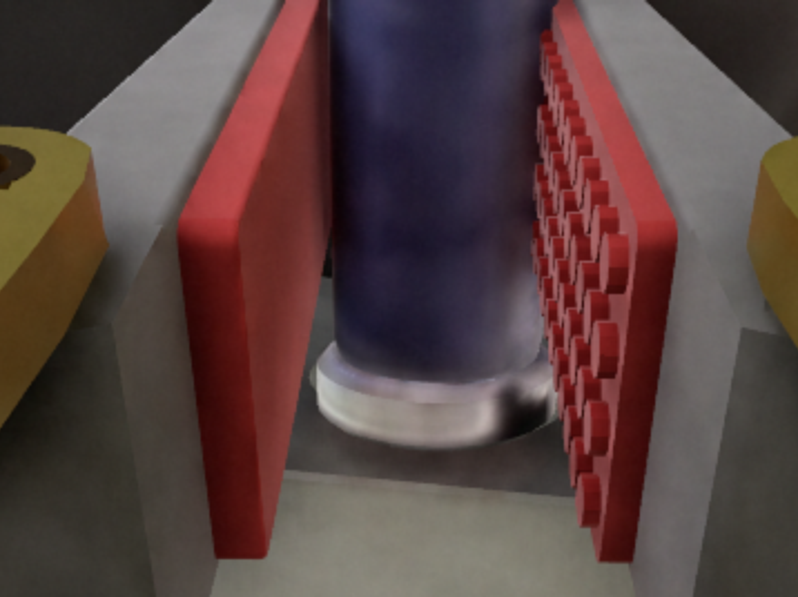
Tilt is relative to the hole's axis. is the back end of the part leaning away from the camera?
no
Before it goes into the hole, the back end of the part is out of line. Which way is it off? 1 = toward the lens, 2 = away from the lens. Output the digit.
1
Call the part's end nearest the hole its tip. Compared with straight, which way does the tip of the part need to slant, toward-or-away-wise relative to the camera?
Toward the camera
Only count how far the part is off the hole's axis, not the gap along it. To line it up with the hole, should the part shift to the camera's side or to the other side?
the other side
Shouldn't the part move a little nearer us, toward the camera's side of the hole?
No
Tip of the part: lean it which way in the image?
Left
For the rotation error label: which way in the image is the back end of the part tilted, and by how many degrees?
Left, 6°
